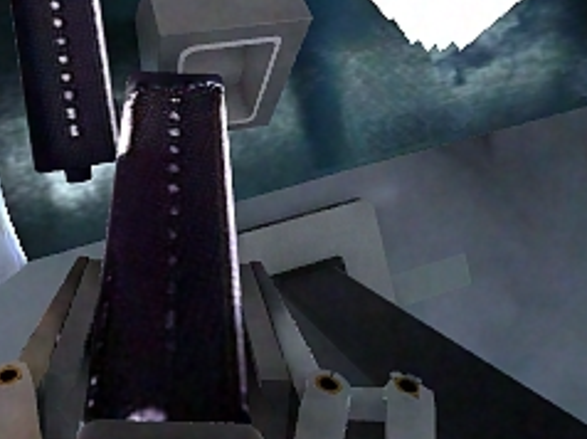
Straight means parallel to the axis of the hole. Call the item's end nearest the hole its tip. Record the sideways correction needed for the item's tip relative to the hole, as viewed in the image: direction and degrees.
Left, 10°
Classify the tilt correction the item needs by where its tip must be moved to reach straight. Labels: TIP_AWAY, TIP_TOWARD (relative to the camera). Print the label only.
TIP_TOWARD
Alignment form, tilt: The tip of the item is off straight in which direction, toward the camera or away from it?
The tip is off straight by 13° away from the camera.
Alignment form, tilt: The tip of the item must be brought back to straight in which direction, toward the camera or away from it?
The tip must be brought back 13° toward the camera.
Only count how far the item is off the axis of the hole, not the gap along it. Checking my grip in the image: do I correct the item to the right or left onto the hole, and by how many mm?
Right, 30.9 mm
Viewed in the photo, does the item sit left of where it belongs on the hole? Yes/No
Yes
